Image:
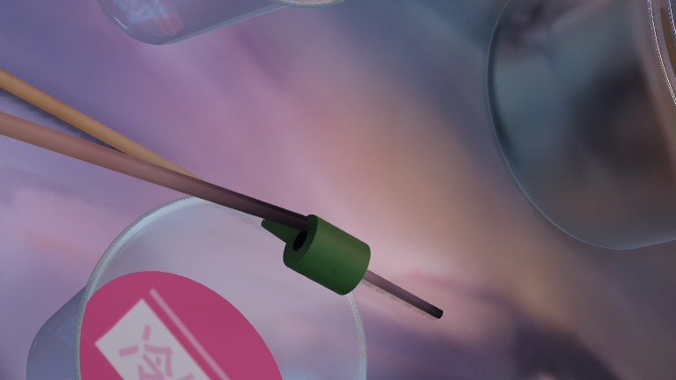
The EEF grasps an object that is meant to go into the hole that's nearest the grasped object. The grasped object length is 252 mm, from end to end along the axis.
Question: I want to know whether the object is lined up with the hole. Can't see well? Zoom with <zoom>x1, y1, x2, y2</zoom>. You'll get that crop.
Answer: <zoom>220, 160, 330, 270</zoom>
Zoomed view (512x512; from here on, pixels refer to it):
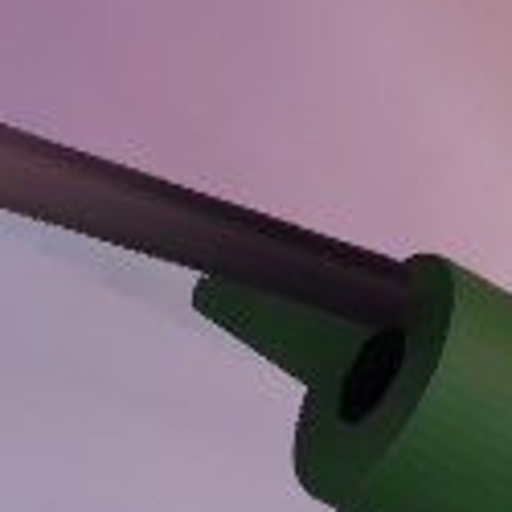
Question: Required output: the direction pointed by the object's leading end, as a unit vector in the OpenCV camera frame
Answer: [0.76, 0.28, 0.58]
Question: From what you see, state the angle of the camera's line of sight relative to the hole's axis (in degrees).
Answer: 66°
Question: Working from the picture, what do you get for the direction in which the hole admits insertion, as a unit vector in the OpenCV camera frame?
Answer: [0.79, 0.46, 0.41]
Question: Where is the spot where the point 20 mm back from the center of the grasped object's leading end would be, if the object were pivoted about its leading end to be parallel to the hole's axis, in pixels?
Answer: (123, 147)
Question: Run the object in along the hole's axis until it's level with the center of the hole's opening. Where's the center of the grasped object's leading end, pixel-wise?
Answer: (410, 307)
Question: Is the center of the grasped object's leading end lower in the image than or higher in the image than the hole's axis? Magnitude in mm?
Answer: higher, 4.8 mm
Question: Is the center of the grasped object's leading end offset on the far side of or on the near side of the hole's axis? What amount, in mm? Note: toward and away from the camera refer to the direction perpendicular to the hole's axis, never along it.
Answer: near side, 0.3 mm
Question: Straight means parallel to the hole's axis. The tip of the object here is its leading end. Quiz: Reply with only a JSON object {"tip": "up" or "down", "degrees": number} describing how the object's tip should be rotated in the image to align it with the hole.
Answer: {"tip": "down", "degrees": 9}
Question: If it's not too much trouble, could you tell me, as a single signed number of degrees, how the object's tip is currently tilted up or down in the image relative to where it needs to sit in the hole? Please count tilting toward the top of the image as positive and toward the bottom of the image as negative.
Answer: +9°
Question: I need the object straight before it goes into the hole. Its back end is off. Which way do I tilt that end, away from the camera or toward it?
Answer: Away from the camera.
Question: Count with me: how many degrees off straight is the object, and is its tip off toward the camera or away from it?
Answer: 12 degrees, away from the camera.
